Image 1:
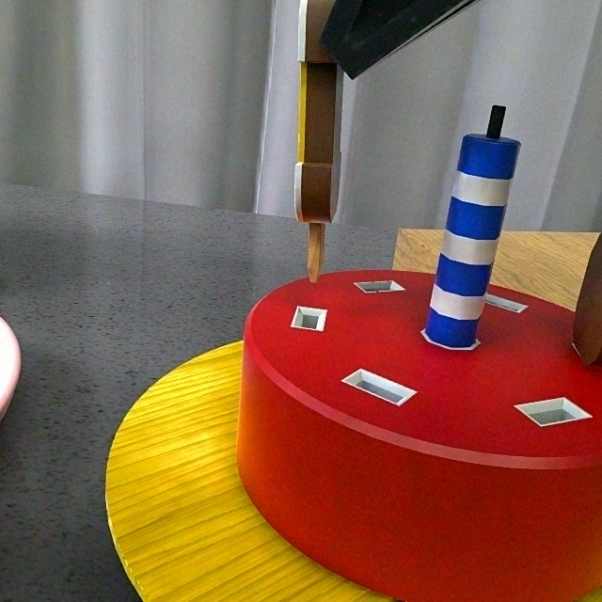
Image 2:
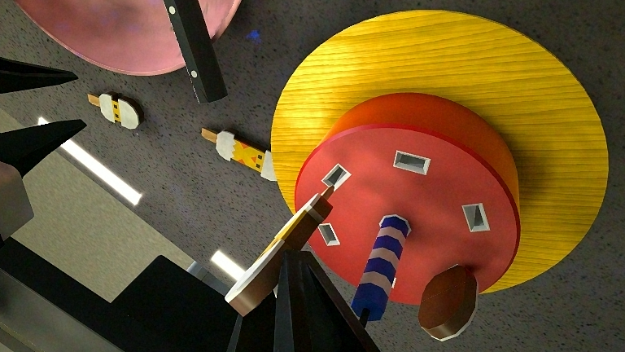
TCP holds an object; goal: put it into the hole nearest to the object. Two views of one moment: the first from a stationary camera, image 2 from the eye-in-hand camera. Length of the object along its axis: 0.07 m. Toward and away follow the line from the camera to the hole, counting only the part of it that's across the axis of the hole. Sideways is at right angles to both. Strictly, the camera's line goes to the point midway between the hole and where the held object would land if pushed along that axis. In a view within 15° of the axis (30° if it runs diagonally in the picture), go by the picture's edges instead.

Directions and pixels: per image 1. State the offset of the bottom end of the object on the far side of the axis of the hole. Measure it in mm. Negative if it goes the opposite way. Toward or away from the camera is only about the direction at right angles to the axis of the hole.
0
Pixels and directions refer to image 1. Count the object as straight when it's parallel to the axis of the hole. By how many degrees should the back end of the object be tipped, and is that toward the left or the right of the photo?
4°, toward the right.
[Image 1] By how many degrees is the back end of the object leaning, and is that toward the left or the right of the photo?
4°, toward the left.
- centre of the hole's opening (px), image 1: (309, 318)
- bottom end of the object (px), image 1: (315, 278)
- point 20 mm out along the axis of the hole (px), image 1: (318, 243)
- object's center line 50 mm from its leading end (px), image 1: (323, 67)
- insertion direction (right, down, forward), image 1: [-0.10, 0.92, 0.37]
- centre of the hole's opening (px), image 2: (336, 177)
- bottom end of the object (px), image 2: (328, 190)
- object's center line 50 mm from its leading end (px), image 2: (272, 262)
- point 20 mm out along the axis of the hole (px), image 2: (320, 202)
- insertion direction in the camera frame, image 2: [0.37, -0.52, 0.77]
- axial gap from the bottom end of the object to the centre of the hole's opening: 11 mm
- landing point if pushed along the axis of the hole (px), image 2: (336, 177)
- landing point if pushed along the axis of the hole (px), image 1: (310, 317)
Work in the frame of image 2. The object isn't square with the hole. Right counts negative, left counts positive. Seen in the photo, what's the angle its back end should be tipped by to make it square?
-4°
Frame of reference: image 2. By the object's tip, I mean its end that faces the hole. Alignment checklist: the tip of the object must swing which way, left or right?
left
